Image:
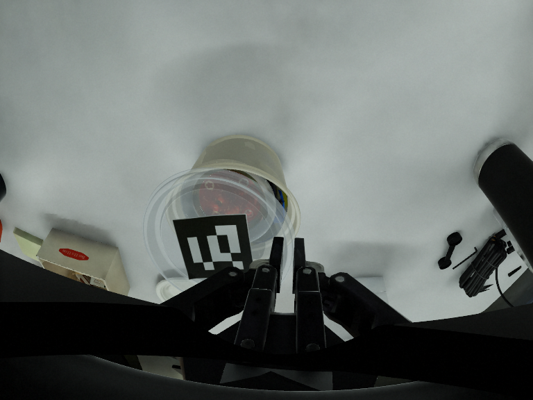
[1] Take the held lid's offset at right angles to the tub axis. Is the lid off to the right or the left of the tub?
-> It's off to the left.

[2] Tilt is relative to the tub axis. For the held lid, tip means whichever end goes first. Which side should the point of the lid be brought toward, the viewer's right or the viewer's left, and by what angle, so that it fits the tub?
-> The viewer's left, 8°

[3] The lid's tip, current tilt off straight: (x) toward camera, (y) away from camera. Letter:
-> y

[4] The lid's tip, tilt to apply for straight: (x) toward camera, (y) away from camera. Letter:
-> x

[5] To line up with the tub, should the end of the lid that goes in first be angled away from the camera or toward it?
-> toward
